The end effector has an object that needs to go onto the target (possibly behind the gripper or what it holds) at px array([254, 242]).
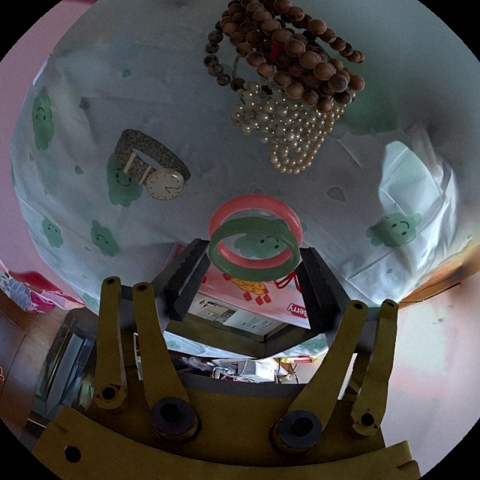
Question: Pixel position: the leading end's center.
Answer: [254, 247]
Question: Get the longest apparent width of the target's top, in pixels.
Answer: 92
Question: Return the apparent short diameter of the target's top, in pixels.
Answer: 70
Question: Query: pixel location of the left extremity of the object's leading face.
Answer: [211, 243]
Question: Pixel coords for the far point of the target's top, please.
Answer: [251, 272]
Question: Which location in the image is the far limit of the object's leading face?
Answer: [252, 270]
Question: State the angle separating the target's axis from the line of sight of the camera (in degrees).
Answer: 41
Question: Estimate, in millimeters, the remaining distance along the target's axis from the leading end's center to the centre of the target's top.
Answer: 18.4 mm
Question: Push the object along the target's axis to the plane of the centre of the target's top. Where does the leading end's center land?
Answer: [255, 232]
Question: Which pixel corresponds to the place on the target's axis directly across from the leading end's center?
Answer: [253, 256]
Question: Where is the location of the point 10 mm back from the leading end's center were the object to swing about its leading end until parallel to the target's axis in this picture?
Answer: [253, 256]
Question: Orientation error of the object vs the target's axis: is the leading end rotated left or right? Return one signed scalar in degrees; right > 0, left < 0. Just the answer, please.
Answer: 1
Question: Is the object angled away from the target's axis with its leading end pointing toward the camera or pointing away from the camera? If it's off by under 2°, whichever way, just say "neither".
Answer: toward
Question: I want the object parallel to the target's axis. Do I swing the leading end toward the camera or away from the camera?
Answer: away
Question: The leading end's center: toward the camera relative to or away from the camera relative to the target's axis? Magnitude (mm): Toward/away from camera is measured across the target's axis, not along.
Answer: 10.5 mm toward
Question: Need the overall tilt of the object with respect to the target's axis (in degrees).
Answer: 10
